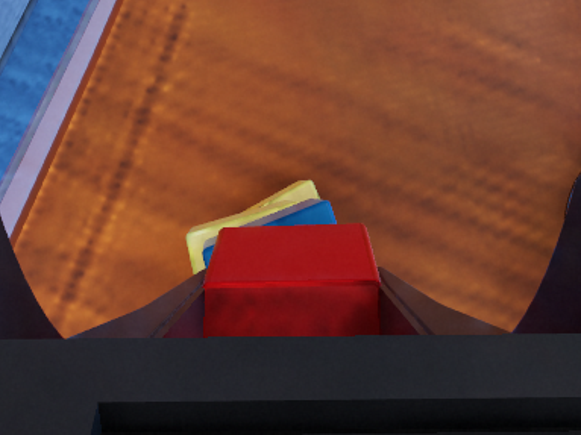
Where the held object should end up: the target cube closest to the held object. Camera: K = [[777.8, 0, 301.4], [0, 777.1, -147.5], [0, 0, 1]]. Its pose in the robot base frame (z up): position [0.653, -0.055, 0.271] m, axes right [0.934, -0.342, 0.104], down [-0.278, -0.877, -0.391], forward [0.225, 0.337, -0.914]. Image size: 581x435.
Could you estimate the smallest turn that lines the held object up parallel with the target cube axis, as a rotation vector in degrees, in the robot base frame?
[-13, 10, 0]
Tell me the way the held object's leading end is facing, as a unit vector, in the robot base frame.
[0.18, 0.22, -0.96]
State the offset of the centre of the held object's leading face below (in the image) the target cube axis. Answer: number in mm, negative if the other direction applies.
+0.1
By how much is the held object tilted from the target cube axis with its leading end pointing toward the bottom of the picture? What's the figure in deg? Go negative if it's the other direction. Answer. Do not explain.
-15
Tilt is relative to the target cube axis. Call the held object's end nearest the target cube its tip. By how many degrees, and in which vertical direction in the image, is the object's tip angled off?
15° up
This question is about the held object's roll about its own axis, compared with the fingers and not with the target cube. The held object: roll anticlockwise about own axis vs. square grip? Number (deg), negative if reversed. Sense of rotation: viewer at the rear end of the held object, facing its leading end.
0
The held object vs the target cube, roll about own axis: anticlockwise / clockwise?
Clockwise
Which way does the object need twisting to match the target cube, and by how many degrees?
Counterclockwise, 18°
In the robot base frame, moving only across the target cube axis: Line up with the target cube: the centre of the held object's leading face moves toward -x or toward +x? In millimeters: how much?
0.3 mm -x
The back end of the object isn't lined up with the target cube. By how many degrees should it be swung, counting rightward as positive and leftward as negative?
+5°
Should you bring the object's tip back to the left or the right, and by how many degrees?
The left, 5°
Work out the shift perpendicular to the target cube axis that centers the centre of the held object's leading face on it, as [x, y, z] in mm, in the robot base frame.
[-0.3, 0.3, 0.0]
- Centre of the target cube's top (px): (288, 296)
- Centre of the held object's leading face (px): (293, 302)
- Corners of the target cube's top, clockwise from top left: (199, 249), (328, 197), (379, 345), (244, 407)
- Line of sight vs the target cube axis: 8 deg
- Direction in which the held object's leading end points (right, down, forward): [-0.01, 0.14, 0.99]
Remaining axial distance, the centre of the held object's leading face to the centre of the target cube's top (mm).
Can't tell exactly from nearly end-on: probably 0 to 9 mm. A side view would help.
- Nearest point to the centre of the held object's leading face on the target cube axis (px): (291, 301)
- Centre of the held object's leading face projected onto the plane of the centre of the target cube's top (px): (290, 297)
